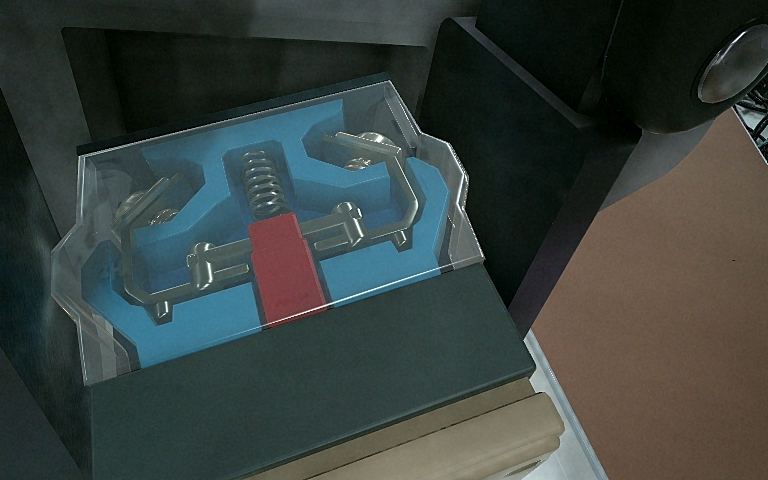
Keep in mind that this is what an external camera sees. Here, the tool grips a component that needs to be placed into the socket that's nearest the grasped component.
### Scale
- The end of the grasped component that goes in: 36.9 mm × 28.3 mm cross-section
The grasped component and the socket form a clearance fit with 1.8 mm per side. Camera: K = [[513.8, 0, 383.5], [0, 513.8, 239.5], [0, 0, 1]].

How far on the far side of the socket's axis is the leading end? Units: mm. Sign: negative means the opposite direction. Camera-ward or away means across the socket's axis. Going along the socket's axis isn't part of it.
0.5
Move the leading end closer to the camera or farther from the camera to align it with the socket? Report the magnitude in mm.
Closer, 0.5 mm
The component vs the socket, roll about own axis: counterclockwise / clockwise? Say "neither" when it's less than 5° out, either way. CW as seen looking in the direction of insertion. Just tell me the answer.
Counterclockwise
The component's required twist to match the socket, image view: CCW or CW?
CW
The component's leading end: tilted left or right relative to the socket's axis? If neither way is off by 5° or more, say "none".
Left
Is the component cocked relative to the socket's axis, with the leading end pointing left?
Yes
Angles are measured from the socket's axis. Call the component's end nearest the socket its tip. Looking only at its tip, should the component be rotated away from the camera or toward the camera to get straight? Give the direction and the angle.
Away from the camera, 10°
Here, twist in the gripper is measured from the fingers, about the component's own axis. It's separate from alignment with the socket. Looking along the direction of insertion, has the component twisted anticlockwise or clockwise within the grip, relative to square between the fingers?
anticlockwise
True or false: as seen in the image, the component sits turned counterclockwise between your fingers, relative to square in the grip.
True
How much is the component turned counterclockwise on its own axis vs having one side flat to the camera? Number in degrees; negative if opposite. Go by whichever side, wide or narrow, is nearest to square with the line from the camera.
2
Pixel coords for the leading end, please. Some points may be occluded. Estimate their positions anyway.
x=265, y=184
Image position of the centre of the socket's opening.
x=262, y=153
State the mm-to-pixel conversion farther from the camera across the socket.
6.2
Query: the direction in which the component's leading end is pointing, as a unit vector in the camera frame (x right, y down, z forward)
[-0.33, -0.79, 0.52]
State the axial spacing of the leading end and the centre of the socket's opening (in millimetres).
6.1 mm
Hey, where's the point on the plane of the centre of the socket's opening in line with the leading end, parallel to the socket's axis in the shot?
x=262, y=156
